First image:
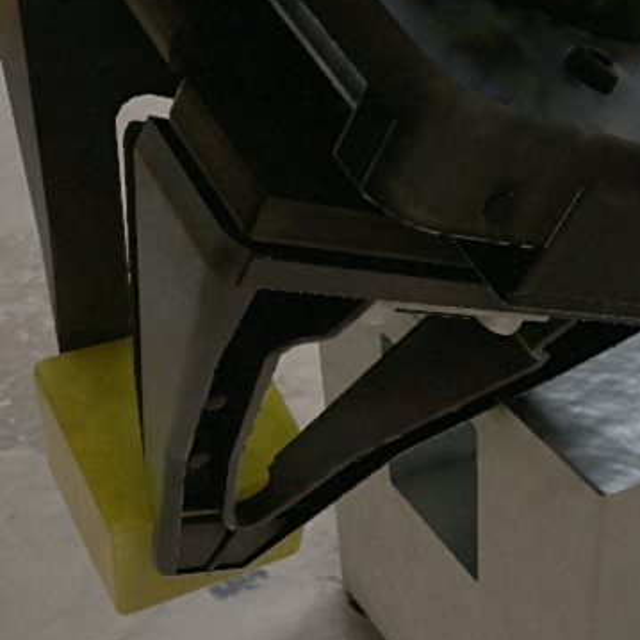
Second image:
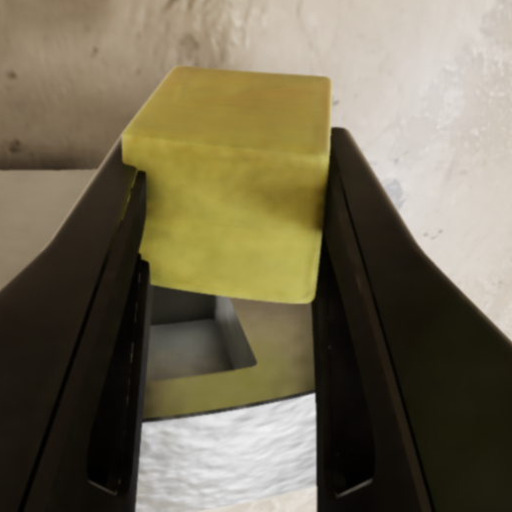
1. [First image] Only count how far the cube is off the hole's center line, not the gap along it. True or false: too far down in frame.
False
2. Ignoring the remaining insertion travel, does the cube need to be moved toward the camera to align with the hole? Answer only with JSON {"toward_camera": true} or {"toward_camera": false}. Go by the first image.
{"toward_camera": true}
